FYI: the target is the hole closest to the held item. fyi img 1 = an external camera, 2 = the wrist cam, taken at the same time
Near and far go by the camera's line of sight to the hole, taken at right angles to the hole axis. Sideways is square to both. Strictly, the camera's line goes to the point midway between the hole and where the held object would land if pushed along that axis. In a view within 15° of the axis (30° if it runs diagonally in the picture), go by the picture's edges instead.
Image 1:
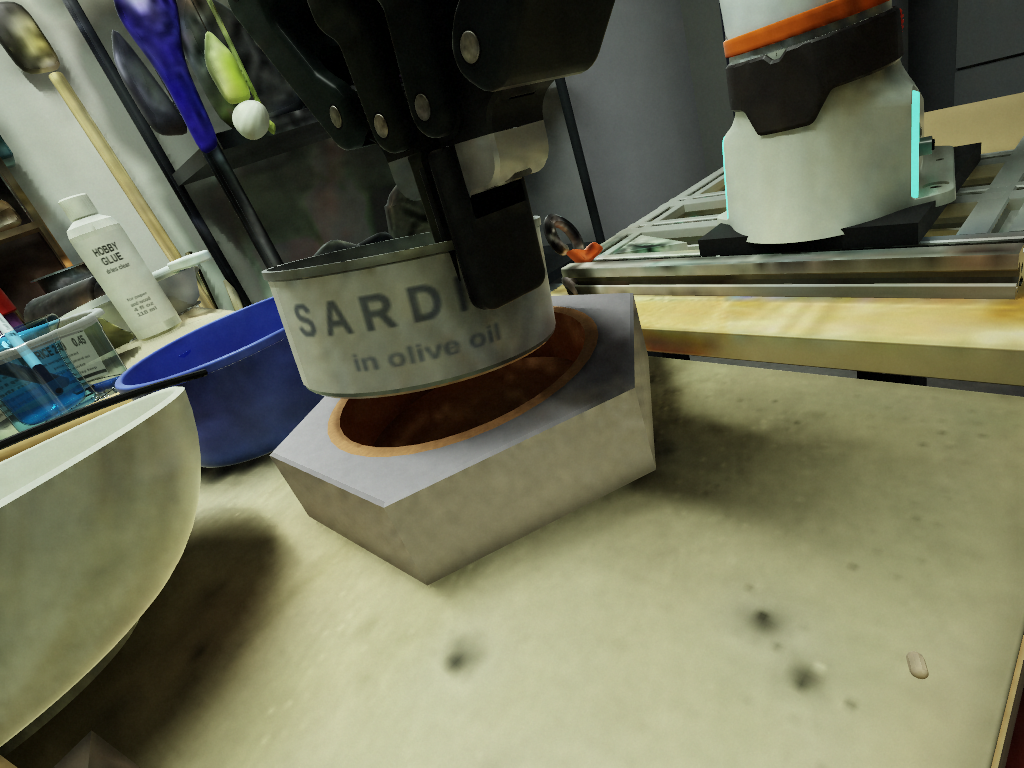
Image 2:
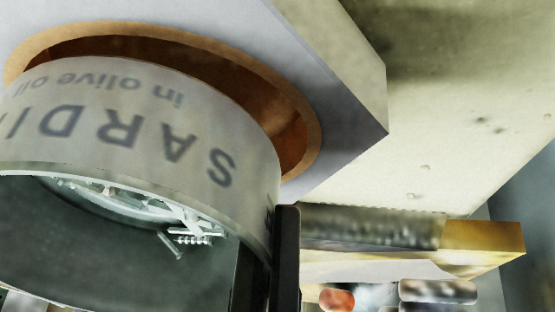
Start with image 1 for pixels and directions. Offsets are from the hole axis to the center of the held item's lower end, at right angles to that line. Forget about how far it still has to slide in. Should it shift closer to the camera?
Yes
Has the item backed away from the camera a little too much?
Yes
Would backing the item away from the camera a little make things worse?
Yes
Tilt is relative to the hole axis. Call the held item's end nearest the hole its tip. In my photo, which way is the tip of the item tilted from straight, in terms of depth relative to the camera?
Toward the camera
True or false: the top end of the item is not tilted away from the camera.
False
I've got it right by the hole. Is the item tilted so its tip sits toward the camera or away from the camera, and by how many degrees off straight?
Tip toward the camera, 5°
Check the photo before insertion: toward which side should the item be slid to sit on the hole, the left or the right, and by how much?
The right, 6.1 mm
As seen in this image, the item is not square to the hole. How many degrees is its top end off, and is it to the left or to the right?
9 degrees, to the right
